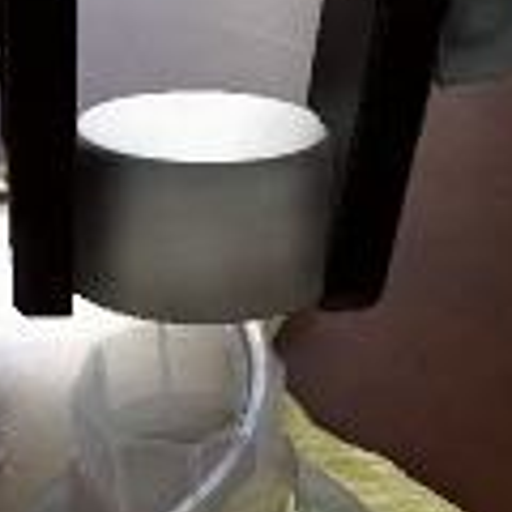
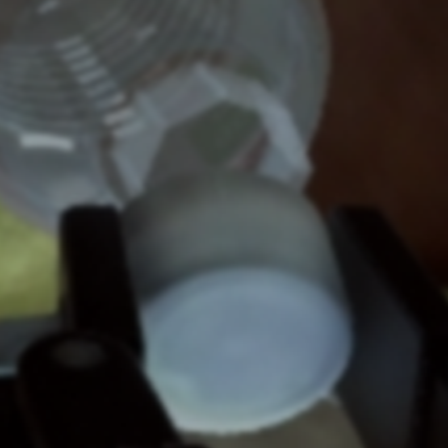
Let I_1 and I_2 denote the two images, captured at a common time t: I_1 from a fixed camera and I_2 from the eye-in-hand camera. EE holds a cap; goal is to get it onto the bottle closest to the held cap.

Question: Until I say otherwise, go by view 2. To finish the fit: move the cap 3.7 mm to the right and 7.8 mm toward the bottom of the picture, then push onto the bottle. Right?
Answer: Not yet. That move goes the wrong way. Swing the cap's tail end 7 degrees to the right and 16 degrees toward the top of the picture, pivoting on its leading end. Move the cap 3.7 mm to the right and 7.8 mm toward the top of the picture. Then guide it straight on.
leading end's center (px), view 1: (196, 275)
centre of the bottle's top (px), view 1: (176, 381)
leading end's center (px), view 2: (211, 259)
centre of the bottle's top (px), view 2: (223, 177)
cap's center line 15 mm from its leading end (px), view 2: (230, 343)
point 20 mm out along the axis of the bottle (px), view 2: (273, 241)
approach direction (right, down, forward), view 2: [-0.13, -0.31, 0.94]
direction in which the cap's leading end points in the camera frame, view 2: [-0.02, -0.56, 0.83]
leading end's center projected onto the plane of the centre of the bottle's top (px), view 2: (193, 233)
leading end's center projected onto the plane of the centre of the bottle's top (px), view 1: (198, 333)

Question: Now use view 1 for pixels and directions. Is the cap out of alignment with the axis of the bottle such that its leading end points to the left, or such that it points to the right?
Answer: left

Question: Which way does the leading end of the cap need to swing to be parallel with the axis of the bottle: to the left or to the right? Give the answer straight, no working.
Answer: right

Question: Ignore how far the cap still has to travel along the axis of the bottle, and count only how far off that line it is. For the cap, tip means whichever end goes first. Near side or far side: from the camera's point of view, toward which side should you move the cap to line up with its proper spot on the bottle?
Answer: Near side
